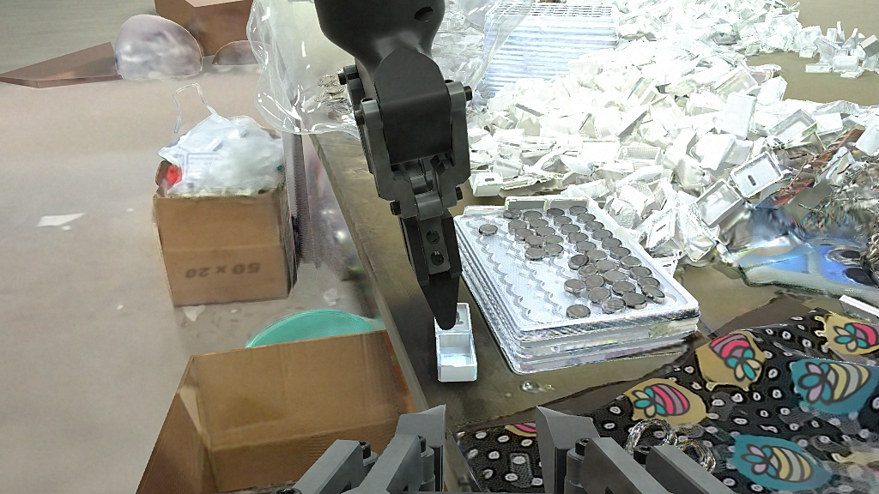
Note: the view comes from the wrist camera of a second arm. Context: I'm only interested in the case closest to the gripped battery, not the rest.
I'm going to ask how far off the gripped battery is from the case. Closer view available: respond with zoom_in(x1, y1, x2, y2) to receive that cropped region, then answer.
zoom_in(390, 280, 490, 380)
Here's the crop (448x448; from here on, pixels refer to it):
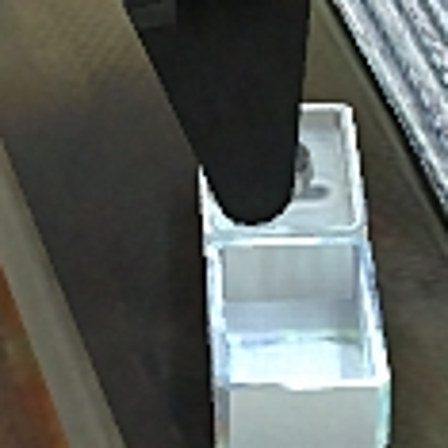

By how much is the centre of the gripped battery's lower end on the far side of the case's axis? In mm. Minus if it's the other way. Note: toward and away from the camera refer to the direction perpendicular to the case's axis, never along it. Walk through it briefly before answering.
Lower end at (262, 187), case at (295, 310)
Gap along the axis ≈ 13.1 mm
Pushed straight in, it lands at (262, 289)
Its miss has a component of 20.3 px to the far side
Scale that way ≈ 5.47 px/mm
Offset = 20.3 / 5.47 = 3.7 mm
=> 3.7

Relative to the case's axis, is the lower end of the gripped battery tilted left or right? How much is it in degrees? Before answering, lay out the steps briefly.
Lower end at (262, 187)
10 mm back along its center line: (243, 107)
If it were straight, that would be at (262, 107)
The difference has a component of 19.0 px left
At about 9.57 px/mm, that's 19.0 / 9.57 = 2.0 mm
Its rear end leans asin(2.0 / 10) = 12° that way, so its lower end points right
=> Right, 12 deg

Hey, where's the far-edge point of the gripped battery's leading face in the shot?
(262, 158)

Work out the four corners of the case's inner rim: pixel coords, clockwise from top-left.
(218, 246), (358, 242), (377, 378), (228, 383)

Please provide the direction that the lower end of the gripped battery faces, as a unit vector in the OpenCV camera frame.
[0.20, 0.88, 0.43]

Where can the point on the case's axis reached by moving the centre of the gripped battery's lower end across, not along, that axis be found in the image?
(296, 207)
